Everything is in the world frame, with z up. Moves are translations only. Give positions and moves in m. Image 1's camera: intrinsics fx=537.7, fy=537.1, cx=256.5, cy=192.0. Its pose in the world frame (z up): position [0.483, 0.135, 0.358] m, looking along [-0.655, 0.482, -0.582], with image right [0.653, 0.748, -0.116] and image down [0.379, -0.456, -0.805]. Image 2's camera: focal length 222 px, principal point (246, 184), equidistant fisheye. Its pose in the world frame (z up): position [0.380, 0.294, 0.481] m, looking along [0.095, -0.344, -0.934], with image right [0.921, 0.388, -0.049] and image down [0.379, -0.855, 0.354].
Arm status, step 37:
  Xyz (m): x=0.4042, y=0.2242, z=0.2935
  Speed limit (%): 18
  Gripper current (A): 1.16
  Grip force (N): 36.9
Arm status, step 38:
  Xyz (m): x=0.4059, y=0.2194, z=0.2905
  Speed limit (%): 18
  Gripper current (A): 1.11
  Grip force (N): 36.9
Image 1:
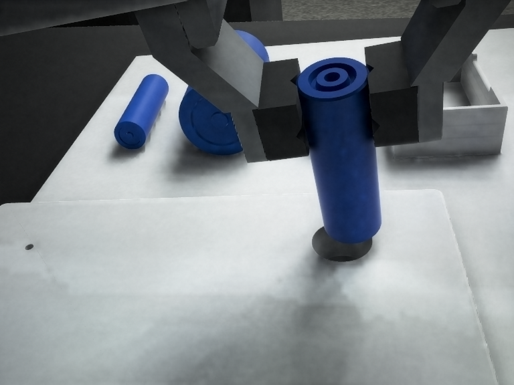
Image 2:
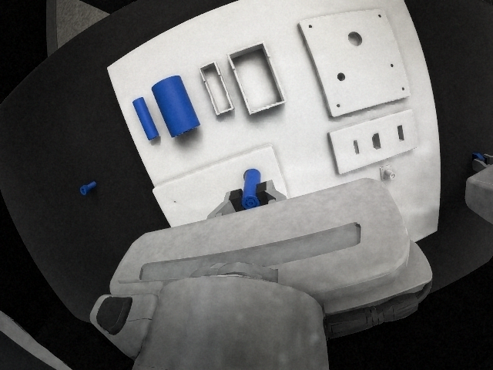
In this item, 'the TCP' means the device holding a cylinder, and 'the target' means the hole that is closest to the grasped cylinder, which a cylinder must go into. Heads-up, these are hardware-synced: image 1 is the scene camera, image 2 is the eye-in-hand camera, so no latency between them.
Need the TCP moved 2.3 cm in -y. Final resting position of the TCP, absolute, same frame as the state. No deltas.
x=0.4059, y=0.1964, z=0.2905

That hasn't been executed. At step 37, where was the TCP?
x=0.4042, y=0.2242, z=0.2935

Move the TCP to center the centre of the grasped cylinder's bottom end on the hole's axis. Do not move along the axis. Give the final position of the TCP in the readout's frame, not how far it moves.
x=0.4051, y=0.2155, z=0.2905
